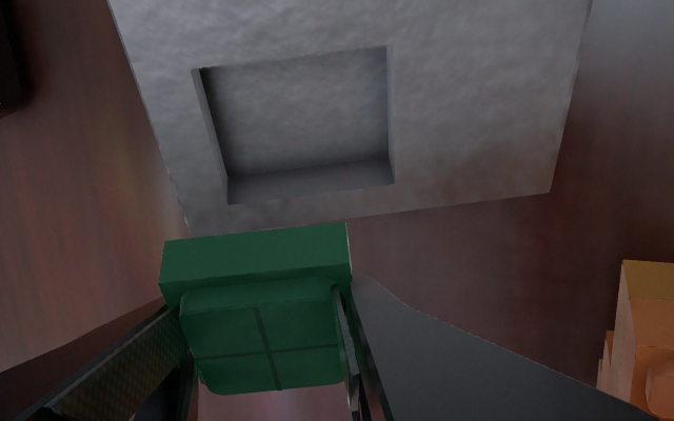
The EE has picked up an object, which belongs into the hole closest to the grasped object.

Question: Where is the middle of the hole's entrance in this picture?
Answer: [302, 132]
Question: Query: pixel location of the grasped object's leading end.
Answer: [269, 288]
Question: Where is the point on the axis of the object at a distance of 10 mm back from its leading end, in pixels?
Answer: [268, 332]
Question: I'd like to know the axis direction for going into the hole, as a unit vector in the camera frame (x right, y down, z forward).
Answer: [-0.11, -0.74, 0.66]
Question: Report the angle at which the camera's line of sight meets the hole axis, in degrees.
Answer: 42.1
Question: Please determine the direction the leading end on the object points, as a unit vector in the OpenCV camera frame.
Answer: [-0.06, -0.71, 0.71]
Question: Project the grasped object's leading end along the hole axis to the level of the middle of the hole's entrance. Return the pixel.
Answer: [264, 190]
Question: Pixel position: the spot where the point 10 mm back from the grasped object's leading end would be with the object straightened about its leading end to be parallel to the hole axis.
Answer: [271, 334]
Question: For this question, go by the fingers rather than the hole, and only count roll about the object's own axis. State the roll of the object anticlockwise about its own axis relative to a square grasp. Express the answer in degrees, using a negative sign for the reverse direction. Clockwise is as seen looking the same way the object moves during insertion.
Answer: 0.5
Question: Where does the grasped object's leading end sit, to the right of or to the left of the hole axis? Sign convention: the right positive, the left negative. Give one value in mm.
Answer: -9
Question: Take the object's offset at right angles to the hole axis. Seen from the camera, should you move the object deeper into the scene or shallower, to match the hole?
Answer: Shallower
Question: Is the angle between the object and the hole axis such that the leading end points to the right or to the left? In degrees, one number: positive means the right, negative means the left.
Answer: 2.9
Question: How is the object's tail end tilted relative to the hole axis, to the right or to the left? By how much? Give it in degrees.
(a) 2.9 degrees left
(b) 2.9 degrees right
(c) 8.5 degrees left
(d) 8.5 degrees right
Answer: a
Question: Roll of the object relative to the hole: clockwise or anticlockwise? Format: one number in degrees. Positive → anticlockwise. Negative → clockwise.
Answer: 1.1
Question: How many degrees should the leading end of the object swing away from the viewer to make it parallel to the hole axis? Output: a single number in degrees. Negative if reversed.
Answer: -3.3
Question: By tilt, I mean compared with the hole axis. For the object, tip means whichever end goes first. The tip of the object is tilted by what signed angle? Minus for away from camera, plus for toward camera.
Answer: -3.3°
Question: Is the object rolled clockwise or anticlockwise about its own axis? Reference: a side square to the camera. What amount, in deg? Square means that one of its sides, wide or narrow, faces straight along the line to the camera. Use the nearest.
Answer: 9.7 degrees anticlockwise
